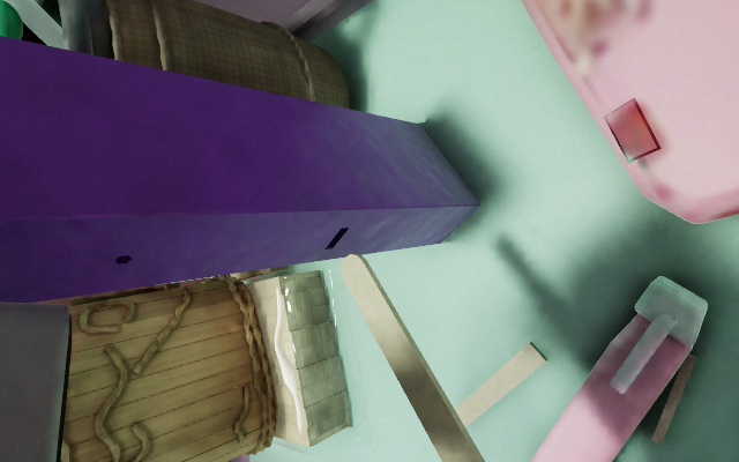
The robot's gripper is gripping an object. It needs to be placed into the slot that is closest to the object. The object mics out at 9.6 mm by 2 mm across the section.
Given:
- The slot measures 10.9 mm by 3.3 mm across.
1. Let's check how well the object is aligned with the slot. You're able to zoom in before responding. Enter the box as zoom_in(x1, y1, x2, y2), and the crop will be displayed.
zoom_in(240, 200, 430, 390)
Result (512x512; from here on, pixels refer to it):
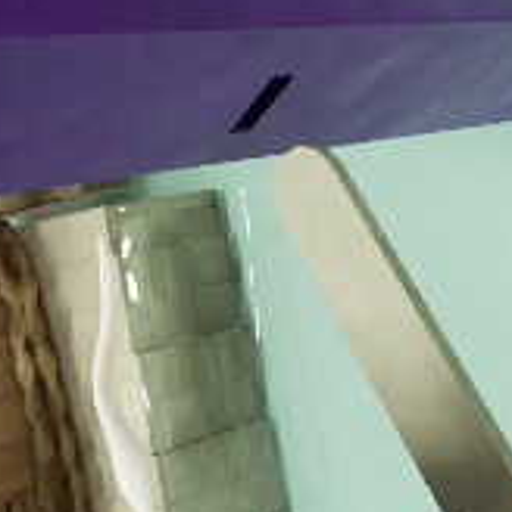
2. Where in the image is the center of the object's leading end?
[289, 153]
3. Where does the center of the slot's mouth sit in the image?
[261, 104]
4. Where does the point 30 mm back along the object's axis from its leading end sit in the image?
[430, 401]
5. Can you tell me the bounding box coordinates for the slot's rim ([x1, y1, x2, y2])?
[228, 74, 295, 133]
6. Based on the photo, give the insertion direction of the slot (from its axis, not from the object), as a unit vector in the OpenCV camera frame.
[-0.47, -0.79, 0.40]
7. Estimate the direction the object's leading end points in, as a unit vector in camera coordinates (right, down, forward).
[-0.48, -0.78, 0.40]
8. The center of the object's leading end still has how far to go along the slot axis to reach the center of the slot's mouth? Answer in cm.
0.9 cm
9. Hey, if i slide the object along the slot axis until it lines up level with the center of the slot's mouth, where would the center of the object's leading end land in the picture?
[253, 87]
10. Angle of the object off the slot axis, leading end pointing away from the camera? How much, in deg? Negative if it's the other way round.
0
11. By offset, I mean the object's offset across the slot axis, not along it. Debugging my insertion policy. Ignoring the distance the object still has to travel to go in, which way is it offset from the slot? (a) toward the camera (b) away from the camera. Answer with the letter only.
a
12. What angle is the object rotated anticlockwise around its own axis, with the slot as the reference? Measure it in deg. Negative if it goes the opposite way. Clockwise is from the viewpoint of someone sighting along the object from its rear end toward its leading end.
-5
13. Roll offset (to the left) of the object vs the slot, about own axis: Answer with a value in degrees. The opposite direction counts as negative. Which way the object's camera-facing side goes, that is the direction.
-5
